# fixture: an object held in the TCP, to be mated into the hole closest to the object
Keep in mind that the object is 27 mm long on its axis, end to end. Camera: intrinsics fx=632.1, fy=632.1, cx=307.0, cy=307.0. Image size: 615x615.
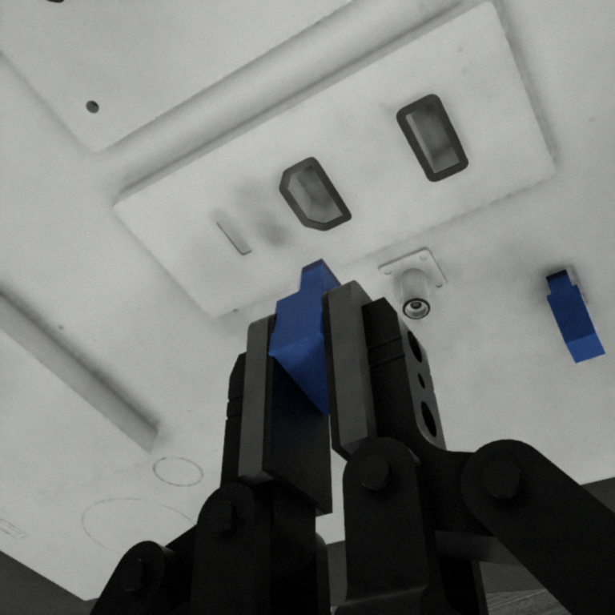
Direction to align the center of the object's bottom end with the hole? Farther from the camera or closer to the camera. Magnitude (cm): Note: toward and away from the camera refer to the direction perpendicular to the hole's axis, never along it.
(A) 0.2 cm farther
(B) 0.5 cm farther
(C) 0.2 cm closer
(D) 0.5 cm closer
A
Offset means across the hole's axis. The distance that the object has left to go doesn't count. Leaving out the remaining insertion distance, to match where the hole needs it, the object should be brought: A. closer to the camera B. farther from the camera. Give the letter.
B
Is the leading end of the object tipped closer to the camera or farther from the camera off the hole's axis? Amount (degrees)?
Farther, 1°
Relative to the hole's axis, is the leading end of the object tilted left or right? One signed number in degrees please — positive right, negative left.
0
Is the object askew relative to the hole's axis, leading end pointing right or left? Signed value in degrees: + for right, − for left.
0
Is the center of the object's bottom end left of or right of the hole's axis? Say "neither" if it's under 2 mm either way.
Right
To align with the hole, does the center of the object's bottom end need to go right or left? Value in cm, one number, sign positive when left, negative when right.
0.6
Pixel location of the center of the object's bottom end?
(327,291)
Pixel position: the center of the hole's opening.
(312,198)
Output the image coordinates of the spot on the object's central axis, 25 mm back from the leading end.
(322,370)
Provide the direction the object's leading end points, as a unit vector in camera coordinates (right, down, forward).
[0.06, -0.65, 0.76]
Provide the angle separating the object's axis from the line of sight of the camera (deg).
39°
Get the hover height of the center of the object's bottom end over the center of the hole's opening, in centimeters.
4.3 cm
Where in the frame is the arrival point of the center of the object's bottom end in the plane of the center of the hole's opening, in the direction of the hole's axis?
(334,194)
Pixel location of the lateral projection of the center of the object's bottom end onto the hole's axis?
(301,295)
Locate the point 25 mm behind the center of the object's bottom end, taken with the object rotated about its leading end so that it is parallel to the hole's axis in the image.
(322,371)
